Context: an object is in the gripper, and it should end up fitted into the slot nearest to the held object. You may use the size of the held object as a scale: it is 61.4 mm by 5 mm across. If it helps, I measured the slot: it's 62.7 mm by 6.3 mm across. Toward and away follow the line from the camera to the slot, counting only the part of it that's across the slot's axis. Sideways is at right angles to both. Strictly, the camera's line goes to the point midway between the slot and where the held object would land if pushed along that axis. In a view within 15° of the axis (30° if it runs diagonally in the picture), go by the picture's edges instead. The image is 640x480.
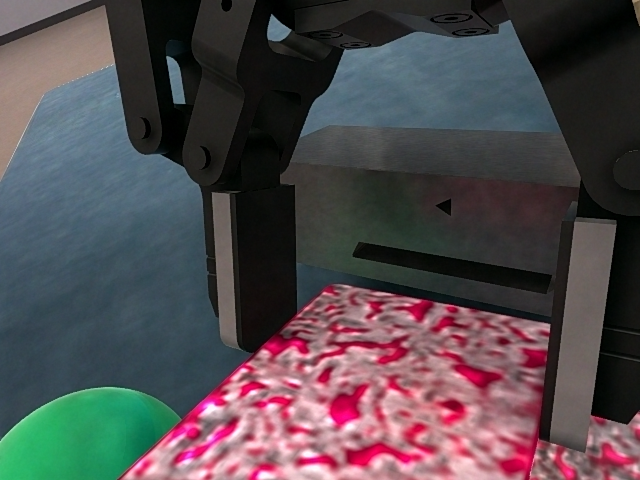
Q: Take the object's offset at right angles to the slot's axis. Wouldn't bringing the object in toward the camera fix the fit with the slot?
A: No

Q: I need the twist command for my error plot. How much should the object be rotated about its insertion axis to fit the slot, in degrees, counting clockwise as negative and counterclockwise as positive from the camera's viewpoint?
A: -2.3°

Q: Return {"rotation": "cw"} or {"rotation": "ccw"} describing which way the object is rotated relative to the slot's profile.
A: {"rotation": "ccw"}

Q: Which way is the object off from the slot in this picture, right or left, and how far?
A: Right, 2.9 mm
